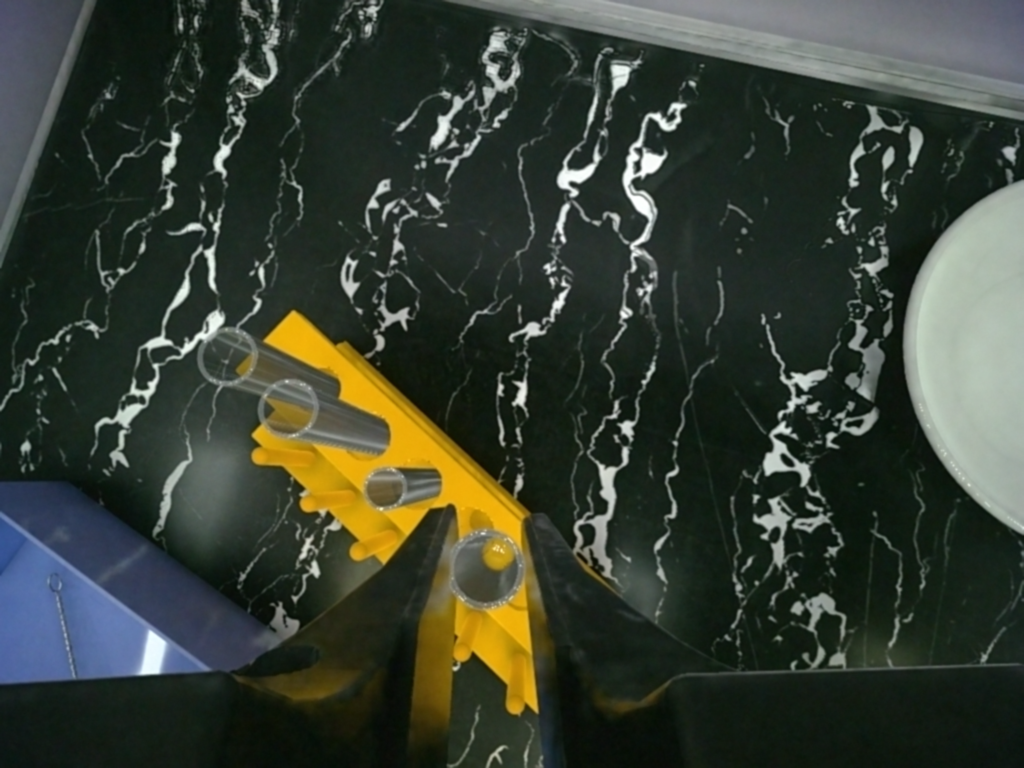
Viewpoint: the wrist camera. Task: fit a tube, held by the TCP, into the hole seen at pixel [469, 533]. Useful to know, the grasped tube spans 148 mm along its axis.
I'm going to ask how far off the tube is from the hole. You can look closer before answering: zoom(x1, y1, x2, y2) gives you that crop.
zoom(410, 430, 580, 600)
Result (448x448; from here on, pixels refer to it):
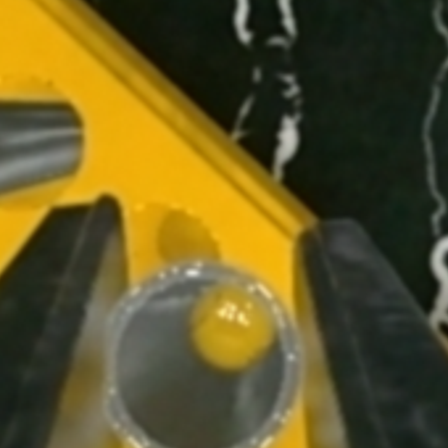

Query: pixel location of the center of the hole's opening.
x=157, y=272

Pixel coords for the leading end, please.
x=234, y=324

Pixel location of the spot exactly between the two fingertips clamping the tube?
x=203, y=199

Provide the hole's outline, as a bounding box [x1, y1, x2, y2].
[91, 205, 223, 340]

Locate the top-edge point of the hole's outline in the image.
x=157, y=205

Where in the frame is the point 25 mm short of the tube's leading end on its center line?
x=231, y=328

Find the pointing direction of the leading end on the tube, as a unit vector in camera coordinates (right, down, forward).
[0.00, 0.23, 0.97]

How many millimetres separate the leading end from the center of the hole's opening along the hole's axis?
Unclear when looking along the axis: roughly 7 to 37 mm. A side view would settle it.

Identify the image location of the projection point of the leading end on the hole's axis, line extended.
x=148, y=280

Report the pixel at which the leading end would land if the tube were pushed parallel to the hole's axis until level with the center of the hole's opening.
x=238, y=313

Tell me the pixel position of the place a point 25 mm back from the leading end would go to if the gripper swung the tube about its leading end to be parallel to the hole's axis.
x=225, y=345

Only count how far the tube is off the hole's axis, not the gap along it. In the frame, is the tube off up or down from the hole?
down

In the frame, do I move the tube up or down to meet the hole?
up

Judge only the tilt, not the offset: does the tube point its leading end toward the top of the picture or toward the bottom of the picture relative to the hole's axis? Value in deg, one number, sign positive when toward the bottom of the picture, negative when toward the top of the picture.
+6

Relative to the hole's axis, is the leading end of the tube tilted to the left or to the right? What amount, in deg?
2° left

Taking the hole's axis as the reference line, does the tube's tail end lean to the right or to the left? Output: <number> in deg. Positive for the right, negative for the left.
+2

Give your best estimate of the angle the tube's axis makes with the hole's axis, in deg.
6
